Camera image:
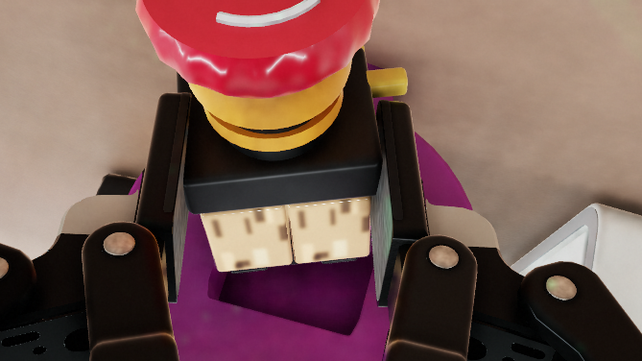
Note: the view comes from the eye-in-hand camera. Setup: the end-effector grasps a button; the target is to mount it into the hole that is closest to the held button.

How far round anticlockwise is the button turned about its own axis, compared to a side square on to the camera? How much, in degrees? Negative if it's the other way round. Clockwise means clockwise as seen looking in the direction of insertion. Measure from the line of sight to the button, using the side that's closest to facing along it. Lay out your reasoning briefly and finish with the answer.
Across its leading end, its midline runs from [217, 233] to [363, 218]
Square to the camera, that would run from [217, 236] to [363, 216]
So it's rolled about 2° clockwise
Final answer: -2

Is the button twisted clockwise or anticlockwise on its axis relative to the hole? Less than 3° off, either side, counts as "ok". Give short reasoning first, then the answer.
Across its leading end, its midline runs from [217, 233] to [363, 218]
Matched to the hole, that would run from [221, 209] to [362, 242]
So it's rolled about 22° anticlockwise
Final answer: Anticlockwise

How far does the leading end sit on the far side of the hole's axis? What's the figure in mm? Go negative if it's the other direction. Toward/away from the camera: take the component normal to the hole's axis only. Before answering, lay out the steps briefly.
Leading end at [290, 226], hole at [295, 258]
Gap along the axis ≈ 4.1 mm
Pushed straight in, it lands at [291, 231]
Its miss has a component of 26.9 px further from the camera
Scale that way ≈ 3.9 px/mm
Offset = 26.9 / 3.9 = 6.9 mm
Final answer: 6.9

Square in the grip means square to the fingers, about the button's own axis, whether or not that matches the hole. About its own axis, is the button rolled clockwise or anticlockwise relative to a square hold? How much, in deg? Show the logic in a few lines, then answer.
Across its leading end, its midline runs from [217, 233] to [363, 218]
Square in the fingers, that would run from [217, 227] to [364, 224]
So it's rolled about 6° anticlockwise
Final answer: 6° anticlockwise

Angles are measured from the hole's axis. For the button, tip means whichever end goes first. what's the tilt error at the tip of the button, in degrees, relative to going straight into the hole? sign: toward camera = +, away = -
+10°

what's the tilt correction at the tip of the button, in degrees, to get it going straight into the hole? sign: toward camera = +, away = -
-10°

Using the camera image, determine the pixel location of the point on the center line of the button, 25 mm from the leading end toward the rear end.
[283, 168]

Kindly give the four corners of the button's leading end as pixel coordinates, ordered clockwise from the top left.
[215, 193], [358, 178], [370, 260], [219, 276]

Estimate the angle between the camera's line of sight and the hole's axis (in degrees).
18

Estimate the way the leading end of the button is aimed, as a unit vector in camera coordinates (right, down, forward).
[0.02, 0.52, 0.86]

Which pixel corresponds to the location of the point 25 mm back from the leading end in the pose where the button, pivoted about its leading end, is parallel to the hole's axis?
[285, 186]
